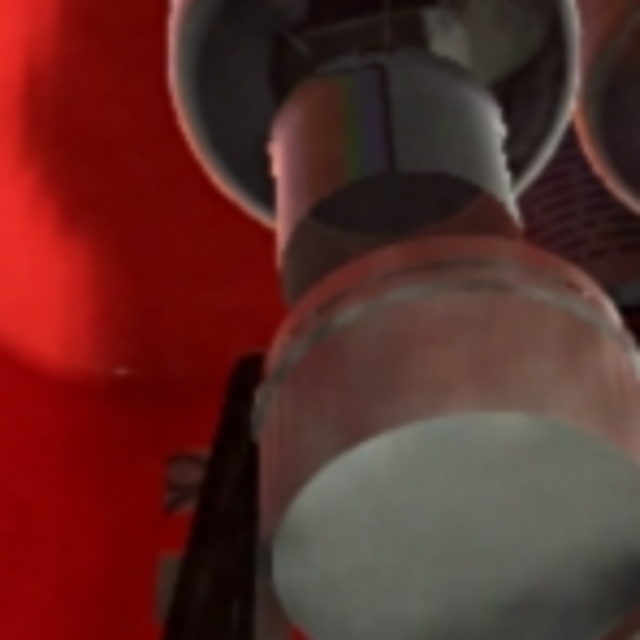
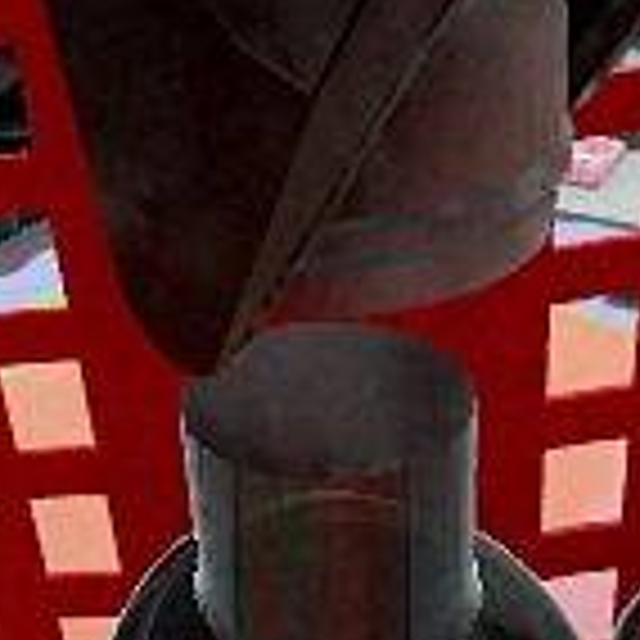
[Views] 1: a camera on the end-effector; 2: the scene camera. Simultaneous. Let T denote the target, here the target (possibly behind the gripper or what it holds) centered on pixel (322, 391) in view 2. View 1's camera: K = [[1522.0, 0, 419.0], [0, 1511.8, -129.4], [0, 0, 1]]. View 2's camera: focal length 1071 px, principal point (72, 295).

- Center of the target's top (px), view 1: (404, 270)
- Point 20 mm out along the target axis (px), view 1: (427, 462)
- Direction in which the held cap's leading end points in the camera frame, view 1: [-0.08, -0.46, 0.89]
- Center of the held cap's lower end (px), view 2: (332, 221)
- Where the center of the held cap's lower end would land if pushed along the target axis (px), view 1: (431, 261)

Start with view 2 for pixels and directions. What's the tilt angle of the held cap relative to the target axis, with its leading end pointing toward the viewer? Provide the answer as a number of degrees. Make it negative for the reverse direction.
-1

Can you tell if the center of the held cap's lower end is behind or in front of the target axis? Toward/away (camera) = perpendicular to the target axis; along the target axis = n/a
Behind
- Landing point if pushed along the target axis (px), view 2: (339, 375)
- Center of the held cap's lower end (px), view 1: (447, 371)
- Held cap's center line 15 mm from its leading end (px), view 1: (469, 539)
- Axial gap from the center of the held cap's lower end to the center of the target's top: 12.2 mm
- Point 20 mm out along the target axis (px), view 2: (308, 123)

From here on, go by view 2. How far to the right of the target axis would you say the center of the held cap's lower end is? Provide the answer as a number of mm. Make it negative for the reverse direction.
1.2

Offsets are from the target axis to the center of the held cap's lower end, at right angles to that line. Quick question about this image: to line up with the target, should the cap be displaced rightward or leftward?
It should be displaced leftward.
